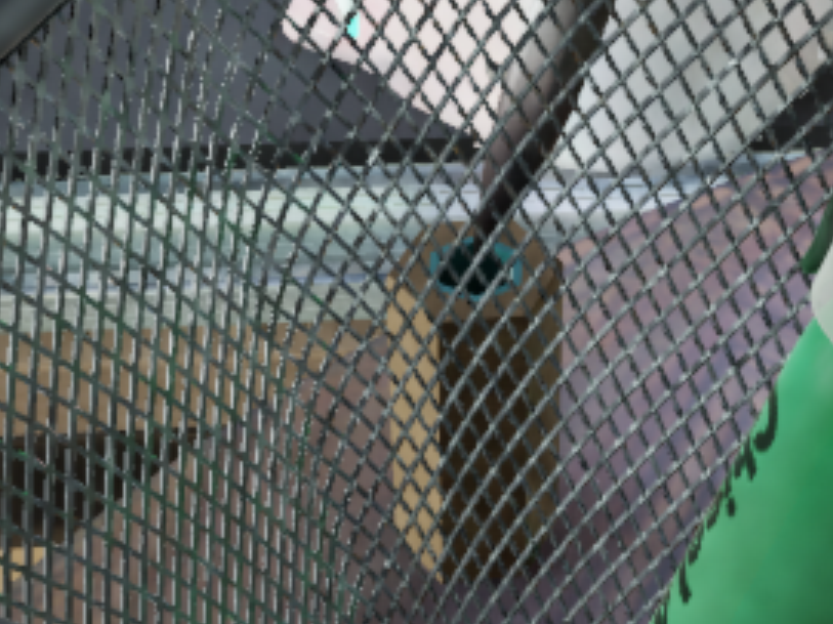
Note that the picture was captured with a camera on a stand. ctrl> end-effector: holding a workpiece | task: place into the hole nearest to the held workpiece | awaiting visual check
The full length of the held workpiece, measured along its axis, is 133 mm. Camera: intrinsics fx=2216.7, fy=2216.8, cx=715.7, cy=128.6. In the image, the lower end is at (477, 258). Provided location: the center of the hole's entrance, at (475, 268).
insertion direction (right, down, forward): [-0.06, 0.80, 0.60]
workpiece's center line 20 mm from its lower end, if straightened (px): (477, 118)

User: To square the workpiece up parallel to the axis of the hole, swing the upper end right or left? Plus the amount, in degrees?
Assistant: 18° left

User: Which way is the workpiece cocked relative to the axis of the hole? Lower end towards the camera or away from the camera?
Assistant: towards

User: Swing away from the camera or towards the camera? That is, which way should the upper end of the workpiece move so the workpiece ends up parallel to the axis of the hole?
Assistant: towards
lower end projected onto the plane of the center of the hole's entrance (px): (477, 270)
